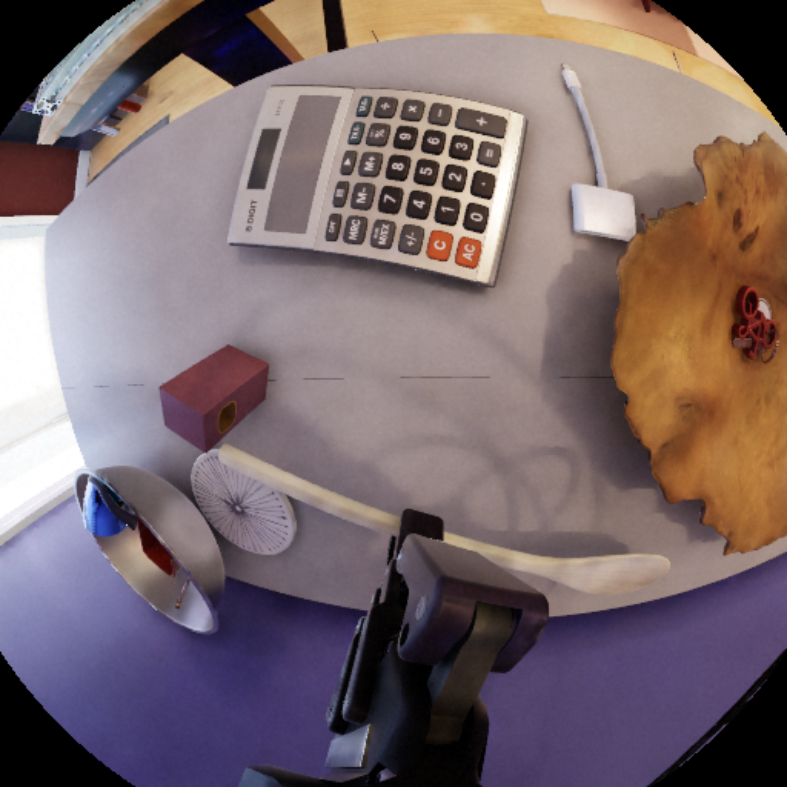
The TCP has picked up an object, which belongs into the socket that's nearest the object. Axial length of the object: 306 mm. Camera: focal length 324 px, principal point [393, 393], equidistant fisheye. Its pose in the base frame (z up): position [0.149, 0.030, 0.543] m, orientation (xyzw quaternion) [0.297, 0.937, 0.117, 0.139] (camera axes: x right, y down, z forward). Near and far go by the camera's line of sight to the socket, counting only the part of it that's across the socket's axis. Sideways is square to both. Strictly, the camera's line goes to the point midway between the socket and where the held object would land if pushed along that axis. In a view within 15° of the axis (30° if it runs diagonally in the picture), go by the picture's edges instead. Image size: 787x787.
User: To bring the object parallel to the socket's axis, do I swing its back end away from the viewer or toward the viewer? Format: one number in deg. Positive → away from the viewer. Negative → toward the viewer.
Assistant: -1
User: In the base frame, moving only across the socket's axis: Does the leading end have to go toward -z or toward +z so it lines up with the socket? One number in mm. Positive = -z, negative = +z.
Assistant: 11.0
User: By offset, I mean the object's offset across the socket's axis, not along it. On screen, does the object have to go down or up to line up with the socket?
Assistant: Up
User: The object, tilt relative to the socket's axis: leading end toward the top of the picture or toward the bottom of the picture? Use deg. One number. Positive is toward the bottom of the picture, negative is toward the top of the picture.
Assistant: 5
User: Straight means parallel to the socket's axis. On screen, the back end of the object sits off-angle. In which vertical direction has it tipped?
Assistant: Up
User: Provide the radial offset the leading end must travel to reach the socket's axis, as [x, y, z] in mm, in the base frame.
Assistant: [-12.6, -7.8, -11.0]
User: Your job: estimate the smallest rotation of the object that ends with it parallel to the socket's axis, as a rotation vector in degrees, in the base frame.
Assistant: [4, 2, -3]
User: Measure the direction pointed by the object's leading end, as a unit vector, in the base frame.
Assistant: [0.57, -0.82, 0.07]
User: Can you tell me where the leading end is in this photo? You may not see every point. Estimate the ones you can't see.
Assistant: [221, 452]
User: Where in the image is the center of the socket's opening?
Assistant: [227, 417]
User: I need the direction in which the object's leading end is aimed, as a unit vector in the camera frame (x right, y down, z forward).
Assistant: [-0.94, -0.33, 0.01]
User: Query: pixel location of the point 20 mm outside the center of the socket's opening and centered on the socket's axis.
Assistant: [255, 433]
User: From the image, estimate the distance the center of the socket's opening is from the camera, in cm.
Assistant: 18.7 cm
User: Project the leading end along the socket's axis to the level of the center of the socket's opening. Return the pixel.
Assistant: [212, 446]
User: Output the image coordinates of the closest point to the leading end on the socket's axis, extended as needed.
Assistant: [236, 422]
